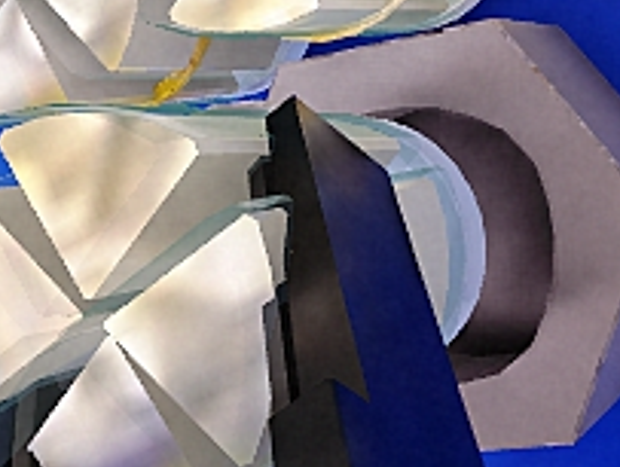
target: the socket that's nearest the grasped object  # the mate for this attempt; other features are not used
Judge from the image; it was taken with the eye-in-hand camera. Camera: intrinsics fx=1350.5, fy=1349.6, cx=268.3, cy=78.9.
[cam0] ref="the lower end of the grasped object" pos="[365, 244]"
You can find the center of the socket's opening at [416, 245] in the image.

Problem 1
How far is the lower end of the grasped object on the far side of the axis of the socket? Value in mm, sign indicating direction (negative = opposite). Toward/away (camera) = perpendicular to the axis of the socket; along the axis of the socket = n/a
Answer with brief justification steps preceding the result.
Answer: Leading end at [365, 244], socket at [416, 245]
Gap along the axis ≈ 13.7 mm
Pushed straight in, it lands at [399, 234]
Its miss has a component of 13.1 px to the far side
Scale that way ≈ 6.16 px/mm
Offset = 13.1 / 6.16 = 2.1 mm
So: 2.1
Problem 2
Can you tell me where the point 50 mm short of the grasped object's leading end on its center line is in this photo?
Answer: [192, 292]
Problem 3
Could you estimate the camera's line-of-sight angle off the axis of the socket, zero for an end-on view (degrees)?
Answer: 21°
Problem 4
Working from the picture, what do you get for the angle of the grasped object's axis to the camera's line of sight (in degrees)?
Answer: 23°
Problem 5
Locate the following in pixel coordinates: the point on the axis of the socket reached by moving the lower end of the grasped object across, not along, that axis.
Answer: [383, 256]
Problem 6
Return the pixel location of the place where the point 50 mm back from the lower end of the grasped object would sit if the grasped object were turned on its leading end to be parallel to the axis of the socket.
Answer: [192, 296]
